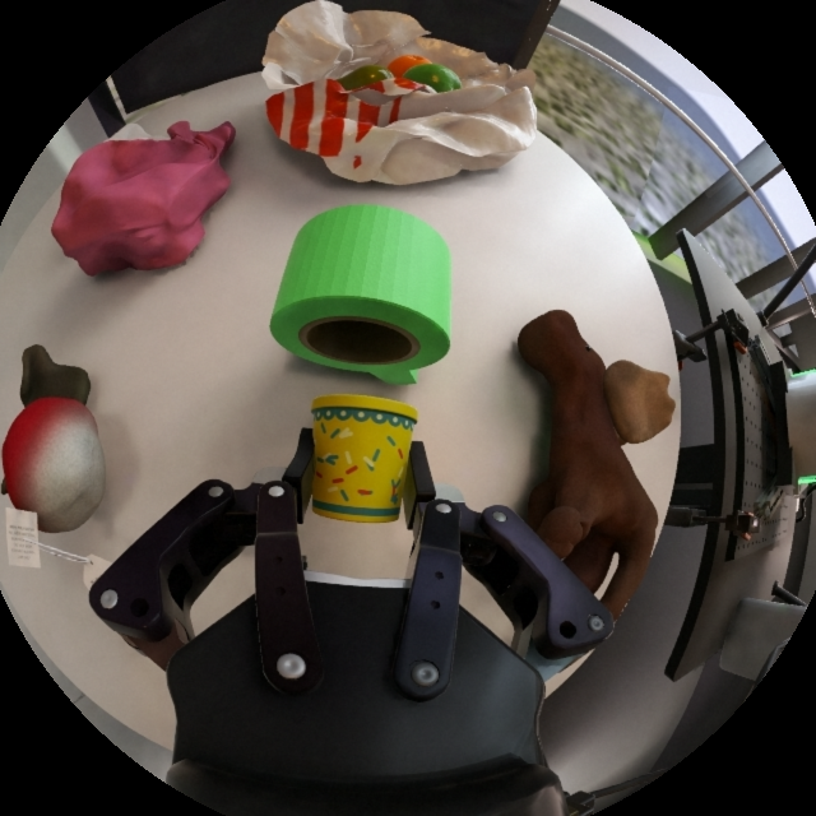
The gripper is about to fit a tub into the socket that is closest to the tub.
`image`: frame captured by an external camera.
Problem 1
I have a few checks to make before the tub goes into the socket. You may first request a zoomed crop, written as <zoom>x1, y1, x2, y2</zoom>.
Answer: <zoom>240, 330, 530, 620</zoom>
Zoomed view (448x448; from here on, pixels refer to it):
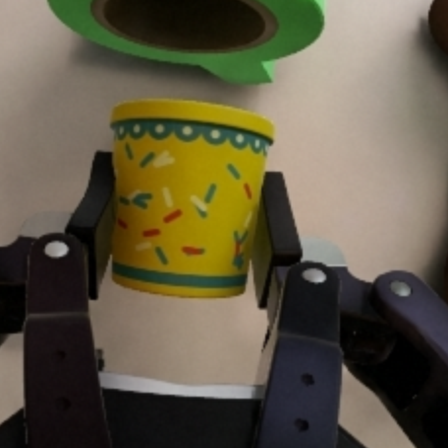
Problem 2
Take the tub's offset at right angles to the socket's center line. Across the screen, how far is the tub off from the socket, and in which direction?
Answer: 6.0 mm to the right
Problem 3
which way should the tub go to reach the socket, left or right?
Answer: left
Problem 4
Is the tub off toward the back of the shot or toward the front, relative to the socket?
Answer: Toward the back
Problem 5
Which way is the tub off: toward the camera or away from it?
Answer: Away from the camera, 2.7 mm.
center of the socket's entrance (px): (183,22)
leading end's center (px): (193,120)
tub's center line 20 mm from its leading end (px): (186,190)
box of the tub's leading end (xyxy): [111, 98, 275, 136]
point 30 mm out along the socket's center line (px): (171,122)
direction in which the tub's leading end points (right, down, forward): [0.08, -0.97, 0.21]
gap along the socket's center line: 0.0283 m
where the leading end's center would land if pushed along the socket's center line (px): (202,28)
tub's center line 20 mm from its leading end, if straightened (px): (186,190)
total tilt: 0.9°
